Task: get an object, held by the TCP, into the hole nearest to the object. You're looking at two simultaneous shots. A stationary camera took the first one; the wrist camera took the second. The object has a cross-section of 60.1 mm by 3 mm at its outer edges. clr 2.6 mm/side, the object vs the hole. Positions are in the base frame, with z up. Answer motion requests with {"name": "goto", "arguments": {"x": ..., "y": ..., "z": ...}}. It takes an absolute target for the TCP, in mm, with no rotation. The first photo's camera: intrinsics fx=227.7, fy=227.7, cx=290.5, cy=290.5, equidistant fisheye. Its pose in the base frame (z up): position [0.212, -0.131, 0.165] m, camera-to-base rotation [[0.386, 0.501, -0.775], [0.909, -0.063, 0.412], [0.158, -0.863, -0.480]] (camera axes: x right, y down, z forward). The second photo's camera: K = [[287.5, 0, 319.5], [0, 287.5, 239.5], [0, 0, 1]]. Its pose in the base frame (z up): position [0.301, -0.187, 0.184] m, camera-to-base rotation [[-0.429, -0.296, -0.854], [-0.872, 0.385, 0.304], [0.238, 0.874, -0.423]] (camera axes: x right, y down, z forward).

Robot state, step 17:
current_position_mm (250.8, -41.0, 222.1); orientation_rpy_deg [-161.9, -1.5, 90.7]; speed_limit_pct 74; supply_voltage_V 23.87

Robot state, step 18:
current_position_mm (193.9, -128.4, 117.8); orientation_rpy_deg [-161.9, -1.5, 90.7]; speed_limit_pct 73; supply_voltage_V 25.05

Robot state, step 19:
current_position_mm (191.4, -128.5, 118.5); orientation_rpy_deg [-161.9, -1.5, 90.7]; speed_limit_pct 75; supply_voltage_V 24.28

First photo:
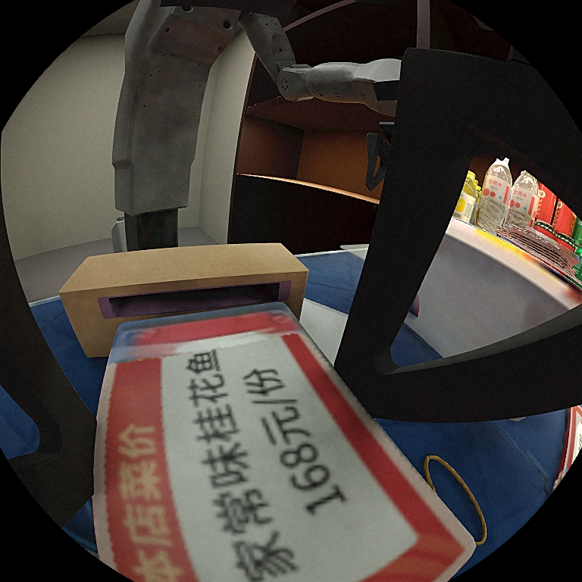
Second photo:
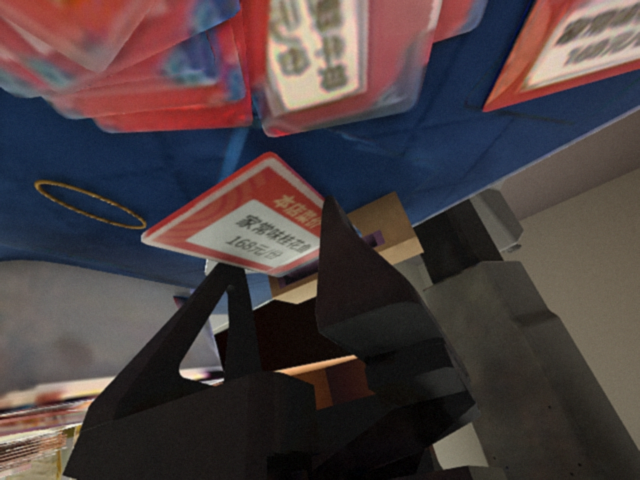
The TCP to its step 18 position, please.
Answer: {"name": "goto", "arguments": {"x": 193.9, "y": -128.4, "z": 117.8}}
